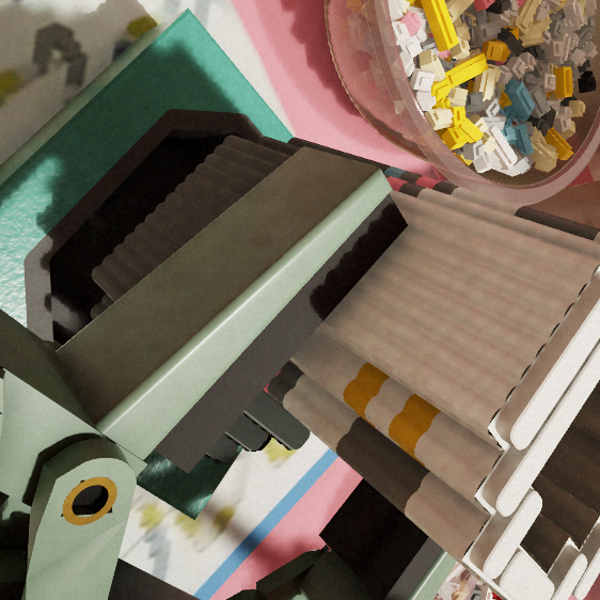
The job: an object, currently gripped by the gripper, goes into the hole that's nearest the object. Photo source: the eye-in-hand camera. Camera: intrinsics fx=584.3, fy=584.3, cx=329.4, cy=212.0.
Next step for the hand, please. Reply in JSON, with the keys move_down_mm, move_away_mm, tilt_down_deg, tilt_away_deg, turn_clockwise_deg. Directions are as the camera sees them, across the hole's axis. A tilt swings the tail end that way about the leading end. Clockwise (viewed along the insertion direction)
{"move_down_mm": 0.1, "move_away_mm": -3.6, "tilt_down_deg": -12, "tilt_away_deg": -3, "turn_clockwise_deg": 0}
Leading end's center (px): (236, 275)
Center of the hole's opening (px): (196, 265)
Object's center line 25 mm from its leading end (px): (284, 308)
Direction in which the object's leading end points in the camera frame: [-0.60, -0.24, 0.76]
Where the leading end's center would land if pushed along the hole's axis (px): (206, 268)
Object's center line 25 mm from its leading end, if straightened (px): (286, 287)
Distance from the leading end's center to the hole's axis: 4 mm
